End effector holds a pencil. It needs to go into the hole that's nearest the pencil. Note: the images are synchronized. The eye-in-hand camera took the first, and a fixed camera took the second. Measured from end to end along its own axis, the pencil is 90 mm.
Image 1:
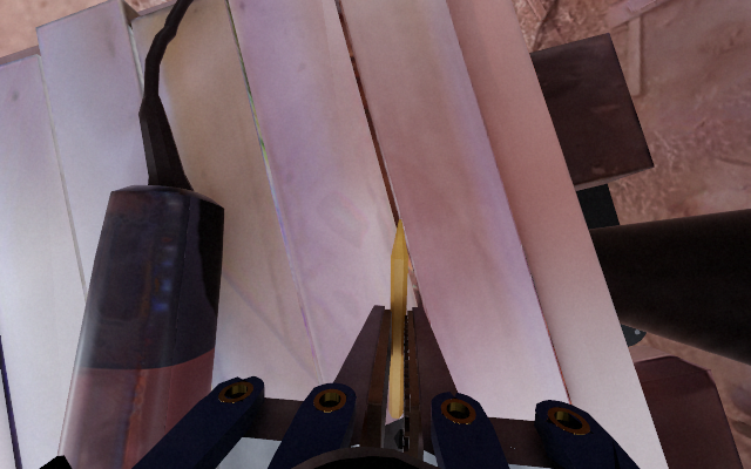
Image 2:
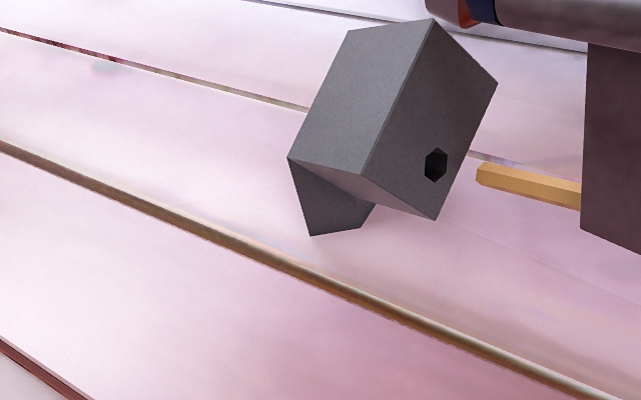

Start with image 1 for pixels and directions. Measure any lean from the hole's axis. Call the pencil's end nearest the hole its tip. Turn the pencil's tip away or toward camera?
away
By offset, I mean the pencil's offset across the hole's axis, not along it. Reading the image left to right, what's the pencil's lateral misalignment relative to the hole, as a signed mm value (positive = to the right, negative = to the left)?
-4 mm
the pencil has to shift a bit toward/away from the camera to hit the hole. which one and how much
toward, 4 mm
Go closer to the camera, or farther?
Closer.
